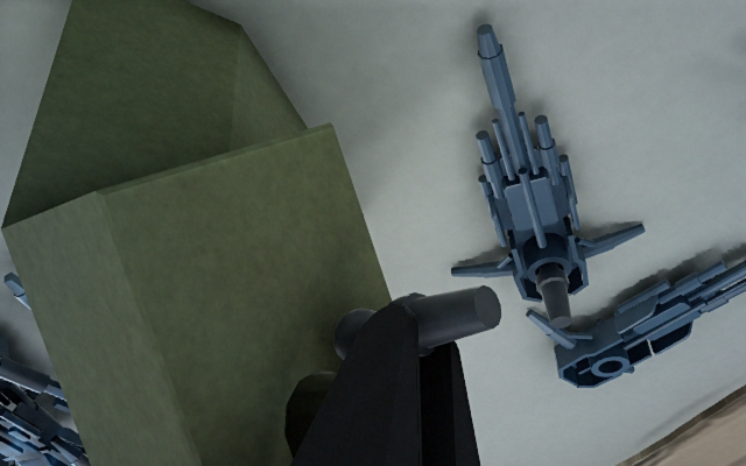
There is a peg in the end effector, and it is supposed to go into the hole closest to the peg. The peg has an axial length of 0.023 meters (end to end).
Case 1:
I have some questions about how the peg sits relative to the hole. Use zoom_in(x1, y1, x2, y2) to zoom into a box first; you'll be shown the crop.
zoom_in(180, 106, 540, 466)
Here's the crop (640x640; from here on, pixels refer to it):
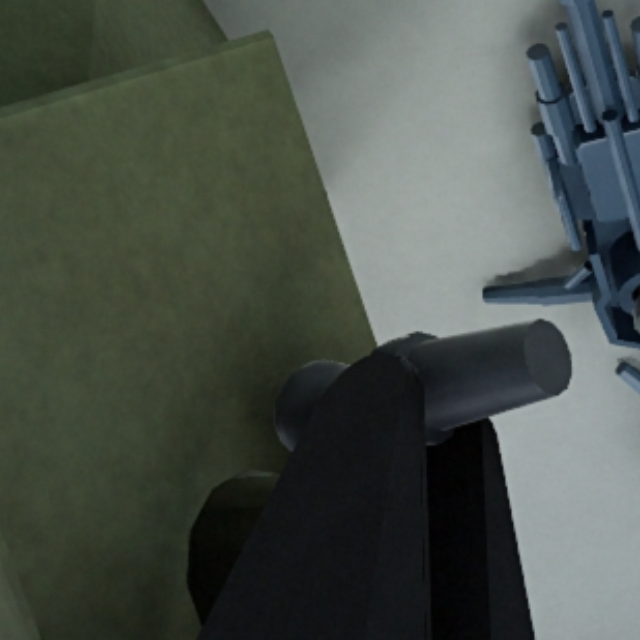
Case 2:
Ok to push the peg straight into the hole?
Not yet. Tilt the peg's rear end 5 deg down in the image, pivoting on its leading end. Move the peg 9.7 mm down in the image. Then slide it straight in.
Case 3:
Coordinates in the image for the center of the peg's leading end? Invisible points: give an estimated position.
(289, 421)
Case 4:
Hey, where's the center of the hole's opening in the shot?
(258, 564)
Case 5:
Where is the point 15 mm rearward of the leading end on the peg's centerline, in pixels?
(449, 382)
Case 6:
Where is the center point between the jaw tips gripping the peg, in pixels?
(416, 353)
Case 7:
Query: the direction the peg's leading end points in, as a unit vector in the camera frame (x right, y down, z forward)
[-0.71, 0.25, 0.66]
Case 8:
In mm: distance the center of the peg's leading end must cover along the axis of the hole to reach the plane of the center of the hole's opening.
2.9 mm
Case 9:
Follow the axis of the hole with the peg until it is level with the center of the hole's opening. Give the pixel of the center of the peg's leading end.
(261, 425)
